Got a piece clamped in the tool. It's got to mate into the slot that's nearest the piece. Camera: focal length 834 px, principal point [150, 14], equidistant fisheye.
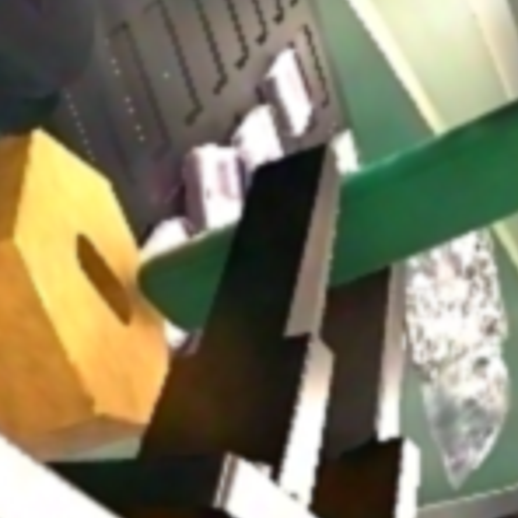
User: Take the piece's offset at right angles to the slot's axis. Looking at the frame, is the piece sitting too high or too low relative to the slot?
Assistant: Too low
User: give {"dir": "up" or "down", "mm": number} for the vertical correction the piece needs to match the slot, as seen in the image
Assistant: {"dir": "up", "mm": 7.0}
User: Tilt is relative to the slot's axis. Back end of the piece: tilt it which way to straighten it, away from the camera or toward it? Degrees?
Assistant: Away from the camera, 14°
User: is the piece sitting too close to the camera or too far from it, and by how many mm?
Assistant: too far from the camera, 17.9 mm
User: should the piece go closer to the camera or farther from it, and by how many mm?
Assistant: closer to the camera, 17.9 mm
